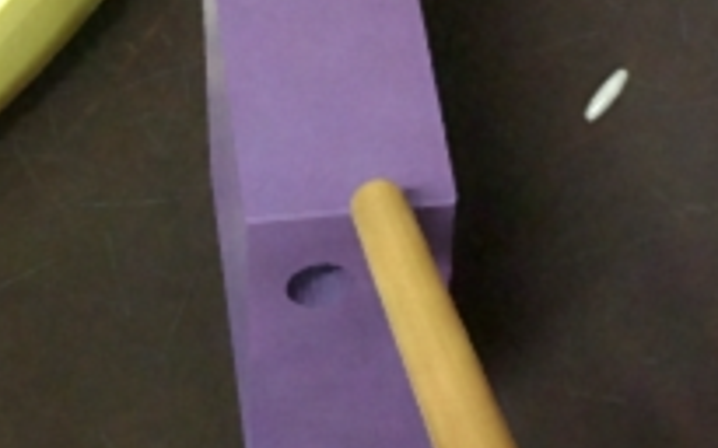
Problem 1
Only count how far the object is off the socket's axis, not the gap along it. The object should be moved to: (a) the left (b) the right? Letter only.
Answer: a
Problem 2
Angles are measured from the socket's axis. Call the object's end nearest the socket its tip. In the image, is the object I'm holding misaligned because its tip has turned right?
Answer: No
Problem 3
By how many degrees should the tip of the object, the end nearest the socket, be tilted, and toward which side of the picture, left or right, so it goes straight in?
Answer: 7° to the right
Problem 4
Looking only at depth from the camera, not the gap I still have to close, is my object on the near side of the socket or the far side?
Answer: It's on the near side.
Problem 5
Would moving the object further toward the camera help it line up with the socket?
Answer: No
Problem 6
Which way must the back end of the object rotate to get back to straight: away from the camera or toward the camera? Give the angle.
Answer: Away from the camera, 15°
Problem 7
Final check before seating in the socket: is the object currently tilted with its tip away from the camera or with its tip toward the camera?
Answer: It is tilted with its tip 15° away from the camera.
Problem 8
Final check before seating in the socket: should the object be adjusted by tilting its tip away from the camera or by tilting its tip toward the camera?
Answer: It should be adjusted by tilting its tip 15° toward the camera.
